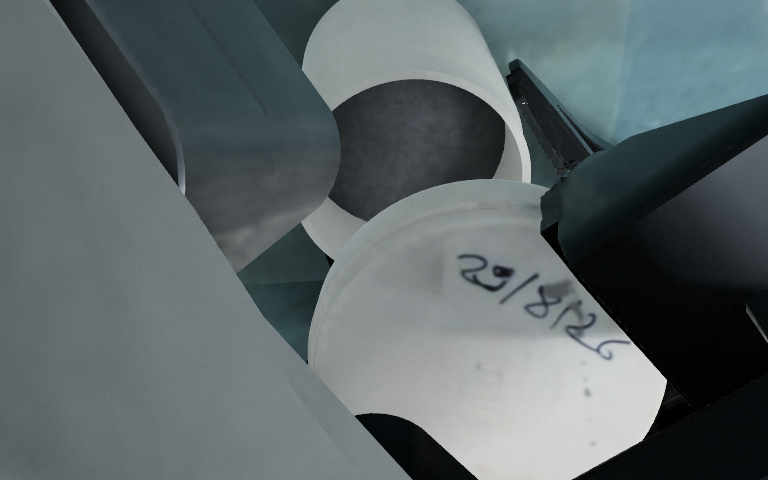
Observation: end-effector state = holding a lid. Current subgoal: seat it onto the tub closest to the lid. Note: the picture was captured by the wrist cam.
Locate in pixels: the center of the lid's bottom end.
(483, 333)

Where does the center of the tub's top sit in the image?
(411, 184)

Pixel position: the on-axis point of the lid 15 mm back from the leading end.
(488, 380)

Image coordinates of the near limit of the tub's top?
(388, 72)

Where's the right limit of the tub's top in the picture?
(531, 161)

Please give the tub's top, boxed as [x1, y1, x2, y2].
[292, 69, 531, 281]

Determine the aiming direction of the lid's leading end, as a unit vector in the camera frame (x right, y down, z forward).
[0.06, -0.43, 0.90]

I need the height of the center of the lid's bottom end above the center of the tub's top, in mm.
40 mm

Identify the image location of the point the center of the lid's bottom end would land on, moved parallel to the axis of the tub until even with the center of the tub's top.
(457, 222)

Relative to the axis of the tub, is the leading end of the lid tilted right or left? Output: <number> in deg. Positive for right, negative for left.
4

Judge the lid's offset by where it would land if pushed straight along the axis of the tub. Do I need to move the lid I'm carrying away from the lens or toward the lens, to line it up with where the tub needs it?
I need to move it toward the lens.

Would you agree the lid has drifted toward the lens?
No

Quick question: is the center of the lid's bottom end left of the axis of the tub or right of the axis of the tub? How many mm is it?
right, 9 mm

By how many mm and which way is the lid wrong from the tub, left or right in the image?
9 mm right

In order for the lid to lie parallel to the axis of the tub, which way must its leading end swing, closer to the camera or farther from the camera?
closer

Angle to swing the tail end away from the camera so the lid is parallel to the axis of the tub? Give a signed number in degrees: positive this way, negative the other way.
8
